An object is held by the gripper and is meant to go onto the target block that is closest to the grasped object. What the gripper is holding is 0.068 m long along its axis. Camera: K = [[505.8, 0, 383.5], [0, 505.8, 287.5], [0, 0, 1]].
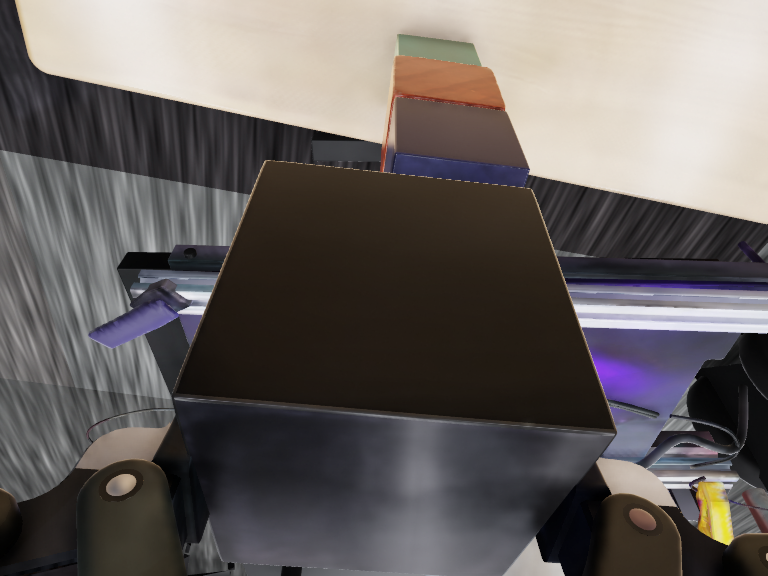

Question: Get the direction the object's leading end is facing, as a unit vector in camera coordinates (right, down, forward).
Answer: [0.02, -0.68, 0.73]

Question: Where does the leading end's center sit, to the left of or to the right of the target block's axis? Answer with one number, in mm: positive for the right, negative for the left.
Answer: -21.7

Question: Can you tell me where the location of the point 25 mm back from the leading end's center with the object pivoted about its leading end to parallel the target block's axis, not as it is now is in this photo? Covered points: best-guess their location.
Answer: (384, 339)

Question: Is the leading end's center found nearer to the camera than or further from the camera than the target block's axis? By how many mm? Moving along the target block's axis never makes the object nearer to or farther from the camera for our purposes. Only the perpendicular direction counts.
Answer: nearer, 19.3 mm

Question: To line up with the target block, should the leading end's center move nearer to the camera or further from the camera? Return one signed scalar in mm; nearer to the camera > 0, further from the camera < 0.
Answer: -19.3

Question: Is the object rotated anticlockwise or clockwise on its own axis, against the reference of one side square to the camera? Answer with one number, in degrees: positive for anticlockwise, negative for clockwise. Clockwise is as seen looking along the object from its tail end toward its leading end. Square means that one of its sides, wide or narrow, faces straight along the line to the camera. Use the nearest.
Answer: -5.6

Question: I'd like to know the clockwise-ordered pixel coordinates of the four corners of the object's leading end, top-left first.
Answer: (264, 158), (533, 187), (472, 356), (274, 339)

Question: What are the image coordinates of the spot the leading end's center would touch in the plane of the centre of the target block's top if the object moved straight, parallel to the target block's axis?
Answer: (387, 179)

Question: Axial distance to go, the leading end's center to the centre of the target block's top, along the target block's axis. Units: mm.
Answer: 52.6 mm

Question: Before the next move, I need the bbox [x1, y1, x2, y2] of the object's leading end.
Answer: [264, 158, 533, 356]

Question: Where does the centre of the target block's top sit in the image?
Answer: (448, 219)

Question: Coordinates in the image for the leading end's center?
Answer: (385, 274)

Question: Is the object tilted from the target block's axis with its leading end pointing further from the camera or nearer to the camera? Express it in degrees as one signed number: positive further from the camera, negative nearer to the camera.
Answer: -0.8

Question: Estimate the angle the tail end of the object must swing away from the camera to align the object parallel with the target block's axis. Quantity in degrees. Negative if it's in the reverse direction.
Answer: -0.8

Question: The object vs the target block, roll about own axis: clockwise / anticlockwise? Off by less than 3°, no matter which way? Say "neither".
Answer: neither

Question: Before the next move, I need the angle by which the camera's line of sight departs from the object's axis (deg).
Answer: 41.5°
